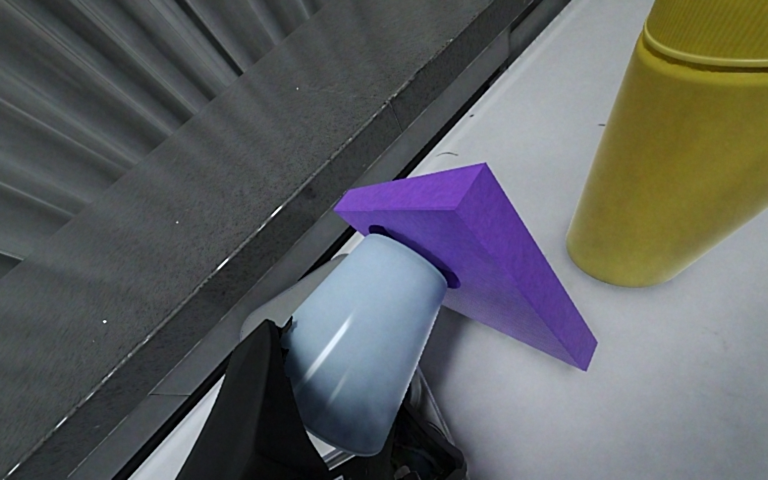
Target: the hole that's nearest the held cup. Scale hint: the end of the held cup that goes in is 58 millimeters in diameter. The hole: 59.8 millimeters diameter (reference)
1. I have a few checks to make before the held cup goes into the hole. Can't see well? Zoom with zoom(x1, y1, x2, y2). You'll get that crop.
zoom(290, 190, 540, 440)
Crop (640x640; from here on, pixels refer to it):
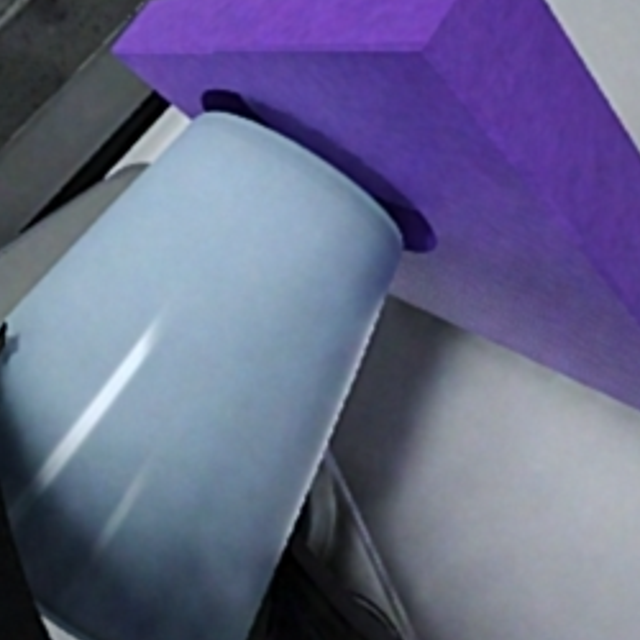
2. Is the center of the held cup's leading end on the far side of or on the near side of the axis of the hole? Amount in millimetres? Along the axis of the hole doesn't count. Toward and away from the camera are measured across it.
Hard to tell from this view: somewhere between 4.0 mm to the far side and 14.0 mm to the far side. I'd look again from closer, or from another side.
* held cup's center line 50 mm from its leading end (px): [171, 373]
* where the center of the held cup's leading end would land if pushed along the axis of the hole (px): [301, 176]
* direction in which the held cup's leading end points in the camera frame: [0.56, -0.79, 0.25]
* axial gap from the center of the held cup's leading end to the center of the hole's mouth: 1.4 mm
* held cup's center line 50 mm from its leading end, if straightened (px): [171, 372]
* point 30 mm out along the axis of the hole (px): [234, 290]
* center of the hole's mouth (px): [311, 174]
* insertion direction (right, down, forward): [0.56, -0.79, 0.23]
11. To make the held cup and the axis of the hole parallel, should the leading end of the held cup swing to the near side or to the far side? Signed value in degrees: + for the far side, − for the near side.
-1
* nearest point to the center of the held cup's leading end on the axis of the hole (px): [308, 179]
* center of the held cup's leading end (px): [298, 181]
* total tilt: 1°
